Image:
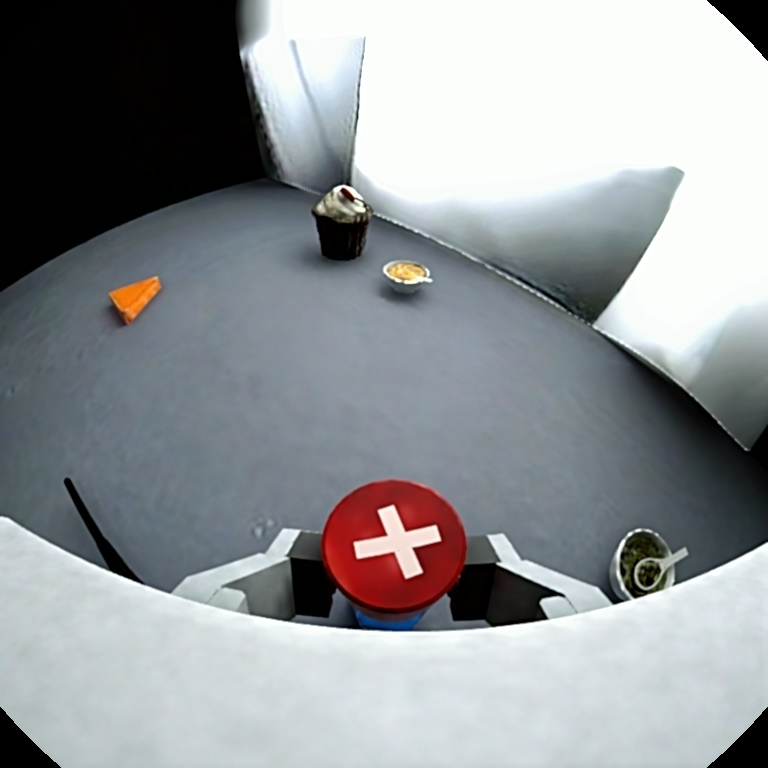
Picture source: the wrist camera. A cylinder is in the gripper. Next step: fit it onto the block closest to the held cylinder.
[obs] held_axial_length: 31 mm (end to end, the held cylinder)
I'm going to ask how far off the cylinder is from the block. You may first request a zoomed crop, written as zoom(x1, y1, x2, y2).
zoom(270, 490, 470, 690)
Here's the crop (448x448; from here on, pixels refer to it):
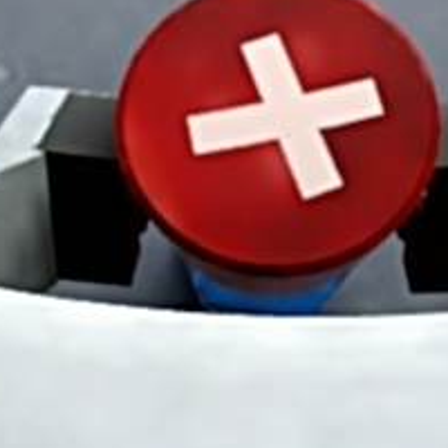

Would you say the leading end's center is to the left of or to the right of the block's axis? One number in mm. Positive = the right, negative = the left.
-2

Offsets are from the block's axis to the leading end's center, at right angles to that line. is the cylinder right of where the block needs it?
no

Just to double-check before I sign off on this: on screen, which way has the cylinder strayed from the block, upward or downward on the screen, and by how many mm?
Upward, 3 mm

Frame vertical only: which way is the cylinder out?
Toward the top

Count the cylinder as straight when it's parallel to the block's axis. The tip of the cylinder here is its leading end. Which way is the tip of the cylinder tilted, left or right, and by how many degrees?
Right, 4 degrees
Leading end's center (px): (273, 182)
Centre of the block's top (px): (272, 230)
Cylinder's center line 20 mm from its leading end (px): (276, 143)
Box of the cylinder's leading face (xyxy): [153, 74, 392, 296]
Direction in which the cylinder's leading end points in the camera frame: [0.00, 0.68, 0.73]
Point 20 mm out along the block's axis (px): (284, 211)
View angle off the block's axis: 9 degrees
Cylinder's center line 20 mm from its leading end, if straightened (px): (289, 146)
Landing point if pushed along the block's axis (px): (258, 215)
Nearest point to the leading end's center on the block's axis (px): (291, 201)
